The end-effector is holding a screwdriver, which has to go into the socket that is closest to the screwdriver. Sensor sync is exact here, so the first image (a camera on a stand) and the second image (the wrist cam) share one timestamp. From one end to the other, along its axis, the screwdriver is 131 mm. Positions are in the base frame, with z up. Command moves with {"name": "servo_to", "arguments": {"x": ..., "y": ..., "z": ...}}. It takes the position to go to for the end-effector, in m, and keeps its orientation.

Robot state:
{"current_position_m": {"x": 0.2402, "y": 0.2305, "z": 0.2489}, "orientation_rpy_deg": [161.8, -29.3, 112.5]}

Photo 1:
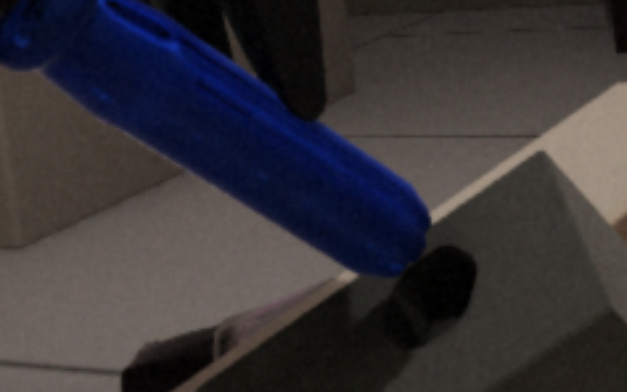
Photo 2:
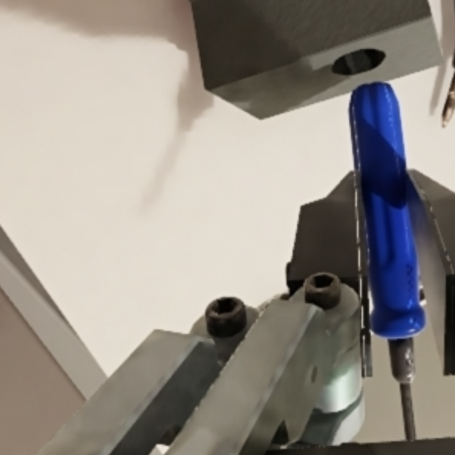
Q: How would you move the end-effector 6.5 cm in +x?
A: {"name": "servo_to", "arguments": {"x": 0.3052, "y": 0.2305, "z": 0.2489}}
